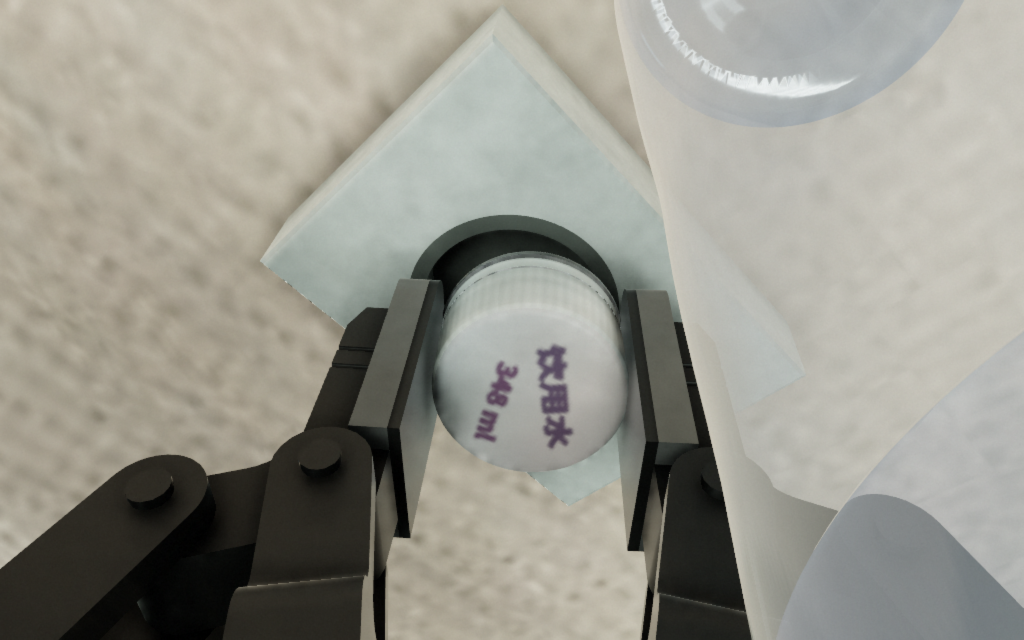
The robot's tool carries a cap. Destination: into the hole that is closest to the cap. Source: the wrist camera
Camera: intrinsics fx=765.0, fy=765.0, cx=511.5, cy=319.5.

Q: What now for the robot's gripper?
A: Swing the cap's tail end 9 degrees to the far side, pivoting on its leading end. Shift the cap 3.7 mm left and 1.7 mm to the far side. Then slide it straight in.
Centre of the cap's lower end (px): (530, 335)
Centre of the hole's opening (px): (512, 308)
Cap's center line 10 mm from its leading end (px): (528, 364)
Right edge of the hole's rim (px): (602, 319)
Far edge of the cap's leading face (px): (521, 410)
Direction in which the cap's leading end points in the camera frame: [0.06, -0.45, 0.89]
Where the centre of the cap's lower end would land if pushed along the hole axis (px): (533, 303)
